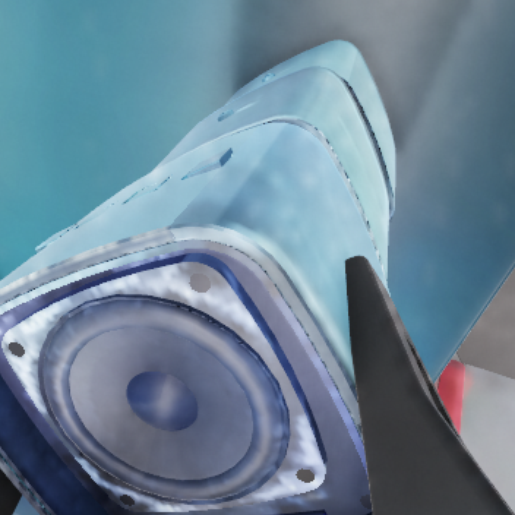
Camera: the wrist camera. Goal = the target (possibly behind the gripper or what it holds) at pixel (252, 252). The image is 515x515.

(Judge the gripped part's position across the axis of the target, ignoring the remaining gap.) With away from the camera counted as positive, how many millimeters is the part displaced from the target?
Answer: -8 mm

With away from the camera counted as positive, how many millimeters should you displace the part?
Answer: 8 mm
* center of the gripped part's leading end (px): (236, 285)
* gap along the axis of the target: 3.2 cm
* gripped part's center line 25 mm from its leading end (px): (212, 333)
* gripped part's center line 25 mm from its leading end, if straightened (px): (211, 342)
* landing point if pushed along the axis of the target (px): (259, 231)
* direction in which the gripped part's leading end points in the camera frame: [0.29, -0.50, 0.81]

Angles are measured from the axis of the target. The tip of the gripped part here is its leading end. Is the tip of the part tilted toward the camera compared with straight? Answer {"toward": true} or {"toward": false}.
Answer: {"toward": false}
